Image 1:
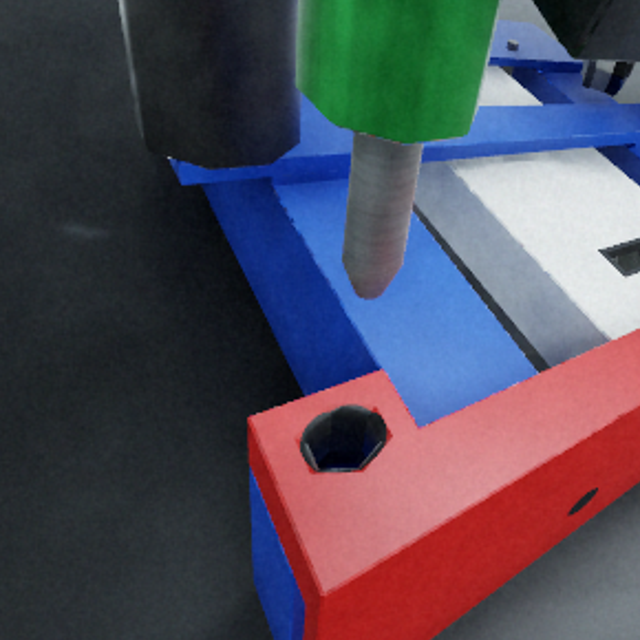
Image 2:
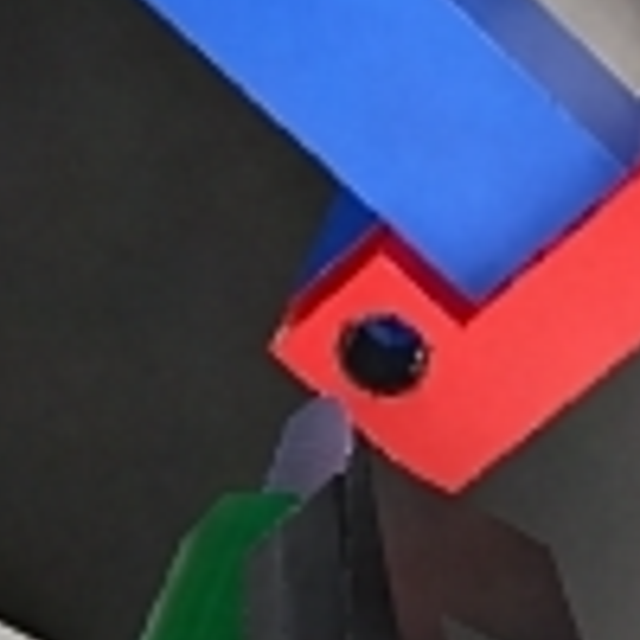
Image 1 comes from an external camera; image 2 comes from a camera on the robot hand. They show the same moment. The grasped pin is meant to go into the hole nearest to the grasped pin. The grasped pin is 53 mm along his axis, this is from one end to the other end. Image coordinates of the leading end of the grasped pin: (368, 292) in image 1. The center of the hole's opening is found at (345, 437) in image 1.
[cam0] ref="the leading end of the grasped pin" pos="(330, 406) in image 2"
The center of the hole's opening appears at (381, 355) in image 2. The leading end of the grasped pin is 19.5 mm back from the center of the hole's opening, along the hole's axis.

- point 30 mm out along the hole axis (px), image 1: (366, 254)
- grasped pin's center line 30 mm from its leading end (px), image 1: (401, 45)
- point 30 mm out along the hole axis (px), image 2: (325, 525)
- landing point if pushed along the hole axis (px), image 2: (367, 304)
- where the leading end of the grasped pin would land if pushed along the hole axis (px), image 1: (355, 398)
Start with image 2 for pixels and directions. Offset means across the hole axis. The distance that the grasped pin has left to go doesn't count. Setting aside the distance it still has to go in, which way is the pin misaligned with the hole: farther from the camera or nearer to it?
Nearer
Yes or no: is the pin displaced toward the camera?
Yes
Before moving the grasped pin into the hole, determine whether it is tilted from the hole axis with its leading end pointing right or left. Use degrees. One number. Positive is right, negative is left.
-1
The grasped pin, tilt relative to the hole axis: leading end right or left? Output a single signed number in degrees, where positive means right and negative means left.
-1
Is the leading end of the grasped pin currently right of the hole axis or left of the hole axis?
left
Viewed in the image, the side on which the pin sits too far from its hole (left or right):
Left
